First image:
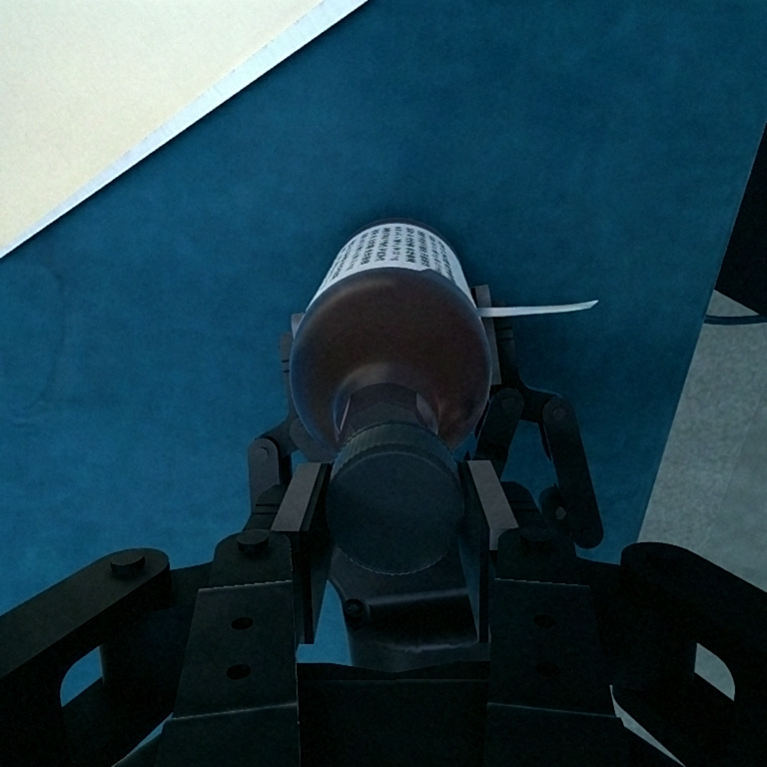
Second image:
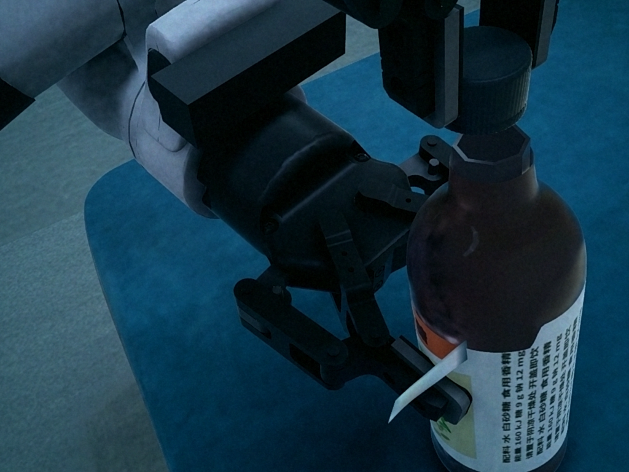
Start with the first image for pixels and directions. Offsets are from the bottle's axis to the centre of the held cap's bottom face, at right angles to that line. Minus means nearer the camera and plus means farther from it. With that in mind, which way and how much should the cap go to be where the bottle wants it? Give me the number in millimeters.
-3.0 mm

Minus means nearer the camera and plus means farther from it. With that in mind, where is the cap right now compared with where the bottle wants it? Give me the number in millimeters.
+3.0 mm

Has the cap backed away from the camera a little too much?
Yes

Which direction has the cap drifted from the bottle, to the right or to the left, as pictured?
It has drifted to the right.

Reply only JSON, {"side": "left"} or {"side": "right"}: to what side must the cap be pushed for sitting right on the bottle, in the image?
{"side": "left"}

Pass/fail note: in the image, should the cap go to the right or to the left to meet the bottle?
To the left

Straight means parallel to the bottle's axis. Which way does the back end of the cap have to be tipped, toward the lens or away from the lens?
Away from the lens

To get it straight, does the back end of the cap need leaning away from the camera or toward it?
Away from the camera

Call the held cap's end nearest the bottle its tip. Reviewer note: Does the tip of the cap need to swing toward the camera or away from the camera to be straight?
The tip needs to swing 8° toward the camera.
